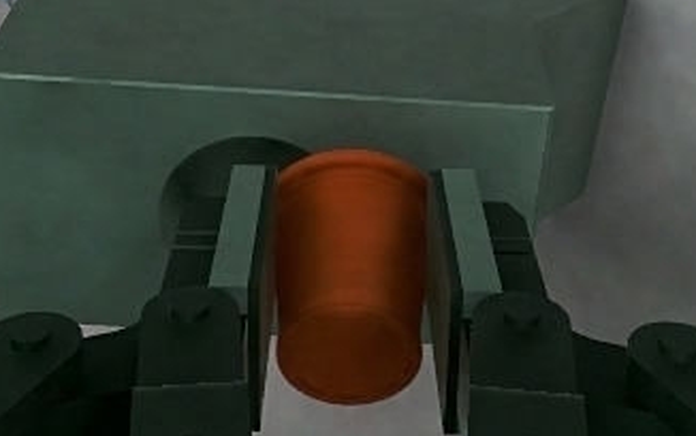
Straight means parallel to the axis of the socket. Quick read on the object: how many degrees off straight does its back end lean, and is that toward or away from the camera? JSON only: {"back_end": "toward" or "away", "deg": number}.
{"back_end": "away", "deg": 8.6}

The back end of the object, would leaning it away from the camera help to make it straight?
No

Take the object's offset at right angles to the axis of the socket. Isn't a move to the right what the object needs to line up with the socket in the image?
No

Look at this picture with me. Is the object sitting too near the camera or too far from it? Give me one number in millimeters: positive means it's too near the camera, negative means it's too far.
+6.2 mm
